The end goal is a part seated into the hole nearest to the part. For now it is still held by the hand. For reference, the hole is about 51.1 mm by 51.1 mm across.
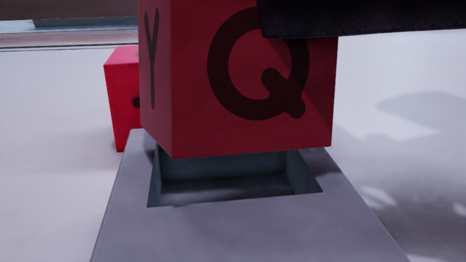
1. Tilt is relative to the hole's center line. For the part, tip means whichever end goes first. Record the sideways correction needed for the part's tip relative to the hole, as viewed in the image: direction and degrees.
Right, 3°
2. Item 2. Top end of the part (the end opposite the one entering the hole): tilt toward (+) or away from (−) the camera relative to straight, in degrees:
-10°
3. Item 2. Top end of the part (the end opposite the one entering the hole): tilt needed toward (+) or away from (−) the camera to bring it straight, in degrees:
10°
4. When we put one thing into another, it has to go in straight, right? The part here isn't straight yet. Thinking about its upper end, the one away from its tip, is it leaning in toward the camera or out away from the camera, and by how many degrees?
Out away from the camera, 10 degrees.
